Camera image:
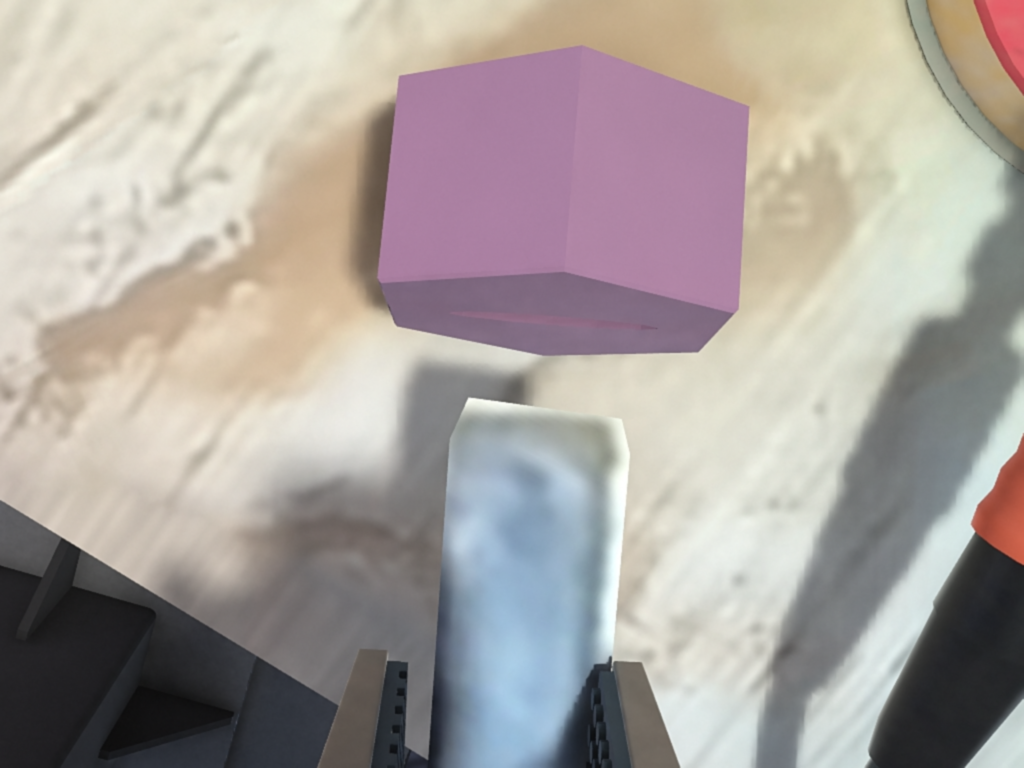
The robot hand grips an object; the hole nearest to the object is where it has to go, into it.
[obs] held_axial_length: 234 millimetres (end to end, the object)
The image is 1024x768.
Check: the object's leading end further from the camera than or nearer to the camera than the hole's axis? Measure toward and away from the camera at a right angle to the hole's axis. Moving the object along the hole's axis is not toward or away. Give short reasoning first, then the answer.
Leading end at (544, 405), hole at (552, 320)
Gap along the axis ≈ 13.7 mm
Pushed straight in, it lands at (551, 316)
Its miss has a component of 3.8 px nearer to the camera
Scale that way ≈ 1.45 px/mm
Offset = 3.8 / 1.45 = 2.6 mm
Answer: nearer
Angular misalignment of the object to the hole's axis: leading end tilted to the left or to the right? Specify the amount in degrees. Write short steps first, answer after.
Leading end at (544, 405)
30 mm back along its center line: (523, 606)
If it were straight, that would be at (528, 608)
The difference has a component of 5.2 px to the left
At about 6.8 px/mm, that's 5.2 / 6.8 = 0.8 mm
Its tail end leans asin(0.8 / 30) = 2° that way, so its leading end points to the right
Answer: right, 2°
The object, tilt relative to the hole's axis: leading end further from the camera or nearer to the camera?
nearer
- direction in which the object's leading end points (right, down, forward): [0.11, -0.99, 0.08]
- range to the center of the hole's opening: 17.9 cm
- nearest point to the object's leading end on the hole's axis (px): (545, 408)
